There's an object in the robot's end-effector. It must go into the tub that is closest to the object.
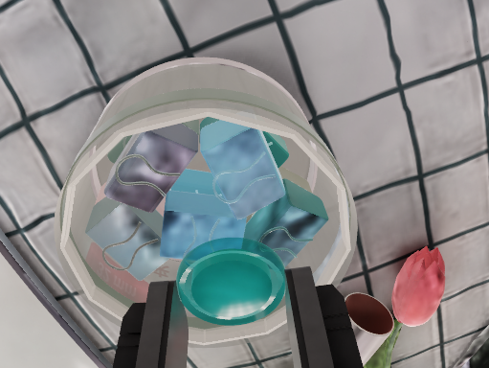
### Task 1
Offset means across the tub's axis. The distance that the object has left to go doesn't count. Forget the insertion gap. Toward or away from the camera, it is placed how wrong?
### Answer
Too much toward the camera
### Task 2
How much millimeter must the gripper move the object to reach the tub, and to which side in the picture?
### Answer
7.2 mm to the left
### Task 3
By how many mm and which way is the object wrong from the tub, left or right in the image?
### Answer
7.2 mm right
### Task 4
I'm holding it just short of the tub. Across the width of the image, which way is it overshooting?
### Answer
To the right.
